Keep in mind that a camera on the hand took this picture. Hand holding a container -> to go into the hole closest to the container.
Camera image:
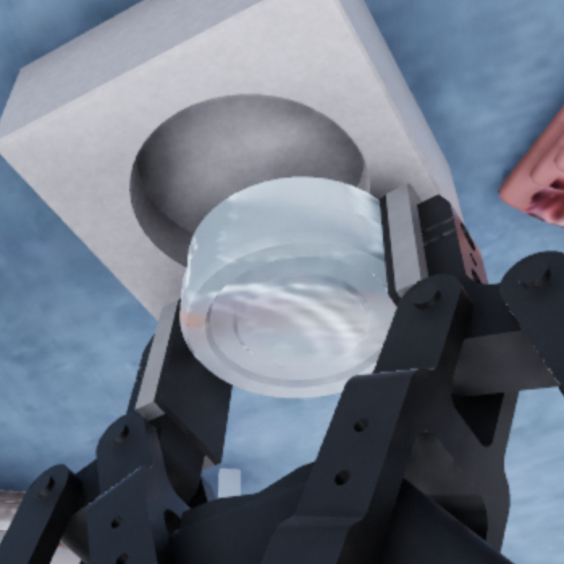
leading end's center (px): (296,257)
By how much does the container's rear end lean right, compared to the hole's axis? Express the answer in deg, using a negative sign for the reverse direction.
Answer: +1
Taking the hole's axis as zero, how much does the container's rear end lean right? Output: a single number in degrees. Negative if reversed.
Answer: +1
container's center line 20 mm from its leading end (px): (301,320)
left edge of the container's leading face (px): (190,260)
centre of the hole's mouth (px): (249,197)
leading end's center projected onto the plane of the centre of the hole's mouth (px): (296,251)
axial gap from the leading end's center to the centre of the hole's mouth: 2.2 mm
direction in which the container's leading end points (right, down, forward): [-0.02, -0.69, 0.73]
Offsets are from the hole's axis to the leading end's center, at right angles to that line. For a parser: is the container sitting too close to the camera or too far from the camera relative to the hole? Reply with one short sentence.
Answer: It is too far from the camera.
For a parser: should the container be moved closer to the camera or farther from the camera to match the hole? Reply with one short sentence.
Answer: It should be moved closer to the camera.
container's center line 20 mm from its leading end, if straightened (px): (299,320)
